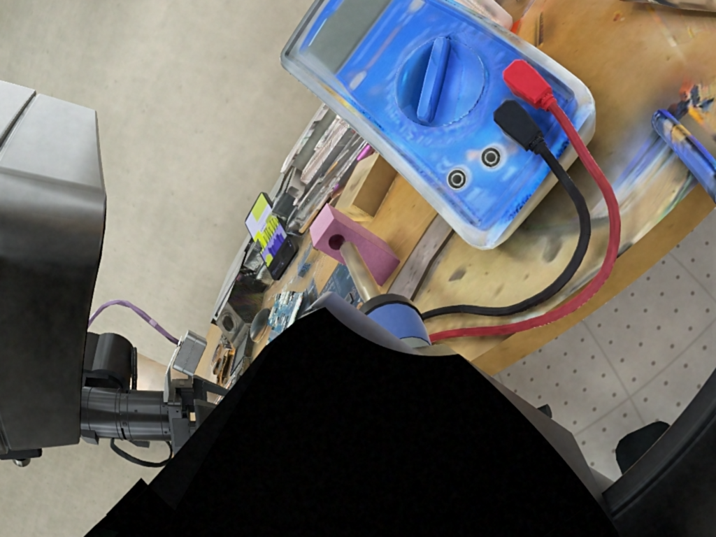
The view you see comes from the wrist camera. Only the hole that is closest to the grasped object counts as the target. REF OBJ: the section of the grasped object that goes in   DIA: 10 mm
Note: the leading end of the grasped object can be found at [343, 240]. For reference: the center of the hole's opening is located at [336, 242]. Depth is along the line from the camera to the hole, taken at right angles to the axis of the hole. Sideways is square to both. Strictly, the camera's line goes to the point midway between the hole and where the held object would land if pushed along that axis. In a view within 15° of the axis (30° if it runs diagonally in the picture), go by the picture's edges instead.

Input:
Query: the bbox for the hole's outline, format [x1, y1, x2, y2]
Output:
[328, 234, 345, 250]
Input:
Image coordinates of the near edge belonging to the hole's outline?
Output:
[333, 234]
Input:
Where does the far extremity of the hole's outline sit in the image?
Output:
[340, 249]
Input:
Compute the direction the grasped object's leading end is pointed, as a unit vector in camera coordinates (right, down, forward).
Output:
[-0.19, -0.38, 0.90]
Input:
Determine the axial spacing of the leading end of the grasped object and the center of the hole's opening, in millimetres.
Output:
2.5 mm
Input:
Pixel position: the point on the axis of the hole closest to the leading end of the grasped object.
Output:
[337, 243]
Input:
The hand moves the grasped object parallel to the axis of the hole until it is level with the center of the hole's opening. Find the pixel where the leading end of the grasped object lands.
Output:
[343, 239]
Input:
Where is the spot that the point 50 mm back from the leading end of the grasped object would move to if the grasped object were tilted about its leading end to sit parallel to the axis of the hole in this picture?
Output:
[359, 275]
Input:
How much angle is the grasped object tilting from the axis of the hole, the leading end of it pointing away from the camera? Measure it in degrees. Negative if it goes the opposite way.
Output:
2.5
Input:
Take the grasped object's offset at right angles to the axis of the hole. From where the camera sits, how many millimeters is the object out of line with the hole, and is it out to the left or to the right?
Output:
4.5 mm, to the right
